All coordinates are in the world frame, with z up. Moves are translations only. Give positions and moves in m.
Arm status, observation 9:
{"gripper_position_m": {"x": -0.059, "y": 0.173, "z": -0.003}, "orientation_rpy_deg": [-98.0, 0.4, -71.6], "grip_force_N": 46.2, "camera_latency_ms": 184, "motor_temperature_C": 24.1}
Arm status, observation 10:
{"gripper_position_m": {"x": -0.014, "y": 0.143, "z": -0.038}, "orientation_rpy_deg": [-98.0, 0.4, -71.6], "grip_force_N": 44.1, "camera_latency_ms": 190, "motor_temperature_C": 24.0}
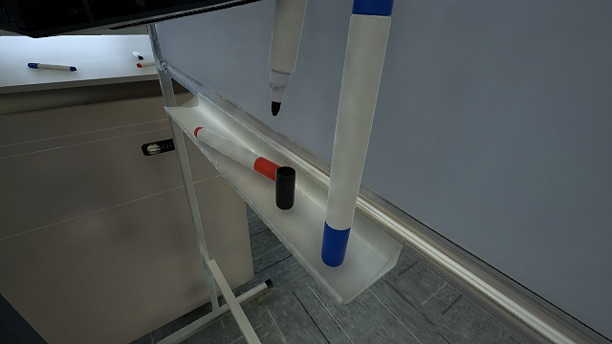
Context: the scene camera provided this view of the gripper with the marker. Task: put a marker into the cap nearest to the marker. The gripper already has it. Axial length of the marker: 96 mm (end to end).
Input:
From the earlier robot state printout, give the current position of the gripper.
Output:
{"x": -0.014, "y": 0.143, "z": -0.038}

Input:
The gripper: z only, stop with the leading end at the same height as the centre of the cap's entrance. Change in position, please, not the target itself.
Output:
{"x": 0.000, "y": 0.000, "z": -0.032}
